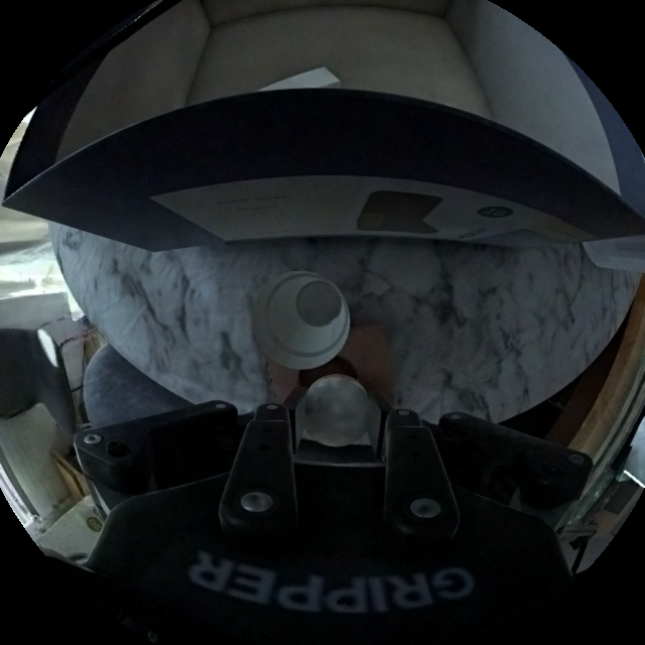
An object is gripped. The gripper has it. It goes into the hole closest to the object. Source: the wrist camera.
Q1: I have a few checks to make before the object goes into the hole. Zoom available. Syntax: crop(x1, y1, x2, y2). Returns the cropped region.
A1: crop(270, 320, 400, 450)
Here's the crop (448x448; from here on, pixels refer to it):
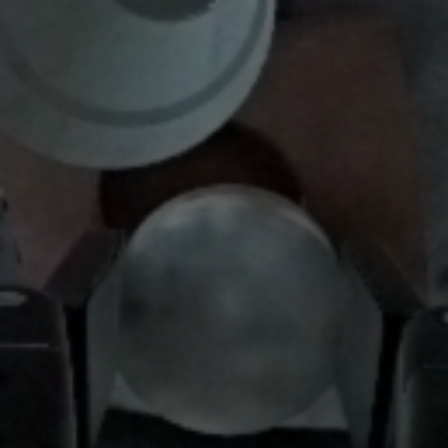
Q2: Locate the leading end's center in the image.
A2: [229, 292]
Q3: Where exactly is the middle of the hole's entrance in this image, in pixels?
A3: [196, 217]
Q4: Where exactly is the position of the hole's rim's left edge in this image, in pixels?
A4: [89, 208]
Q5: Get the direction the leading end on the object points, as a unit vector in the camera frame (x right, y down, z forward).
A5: [0.06, 0.00, 1.00]
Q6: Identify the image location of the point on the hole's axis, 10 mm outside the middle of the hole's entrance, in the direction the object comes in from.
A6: [193, 240]
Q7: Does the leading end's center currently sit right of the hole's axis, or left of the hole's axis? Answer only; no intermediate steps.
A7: right
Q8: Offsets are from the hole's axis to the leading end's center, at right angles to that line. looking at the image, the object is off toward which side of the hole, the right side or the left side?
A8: the right side
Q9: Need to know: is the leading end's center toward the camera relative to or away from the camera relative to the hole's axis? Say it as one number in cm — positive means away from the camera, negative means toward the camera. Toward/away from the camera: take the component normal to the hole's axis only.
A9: 0.83
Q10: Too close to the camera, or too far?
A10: Too far.
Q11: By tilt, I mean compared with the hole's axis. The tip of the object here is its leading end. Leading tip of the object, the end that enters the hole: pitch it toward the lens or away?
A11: Toward the lens
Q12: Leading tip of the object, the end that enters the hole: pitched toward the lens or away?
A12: Away
